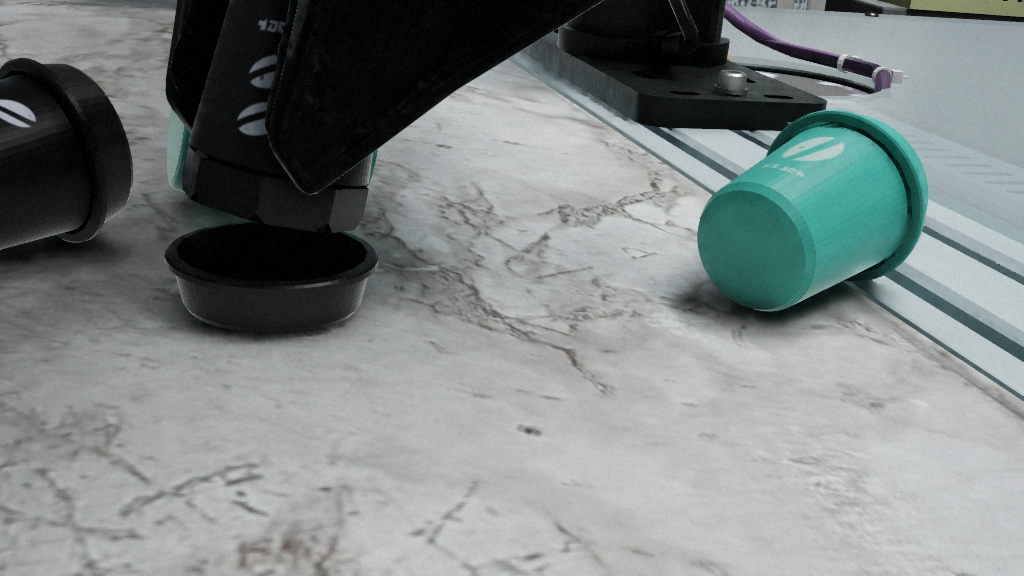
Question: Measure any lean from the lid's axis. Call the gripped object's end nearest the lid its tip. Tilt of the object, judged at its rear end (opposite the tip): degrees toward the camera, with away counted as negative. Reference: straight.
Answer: -6°

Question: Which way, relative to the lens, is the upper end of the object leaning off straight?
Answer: Away from the lens

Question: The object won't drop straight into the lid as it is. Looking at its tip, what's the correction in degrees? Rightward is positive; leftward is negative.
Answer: +11°

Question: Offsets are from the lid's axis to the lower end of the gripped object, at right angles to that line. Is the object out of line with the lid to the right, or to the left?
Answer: left

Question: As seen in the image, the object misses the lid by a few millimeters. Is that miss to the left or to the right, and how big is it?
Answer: To the left, 1 mm

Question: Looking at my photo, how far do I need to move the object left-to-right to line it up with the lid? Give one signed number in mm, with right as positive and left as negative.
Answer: +1 mm
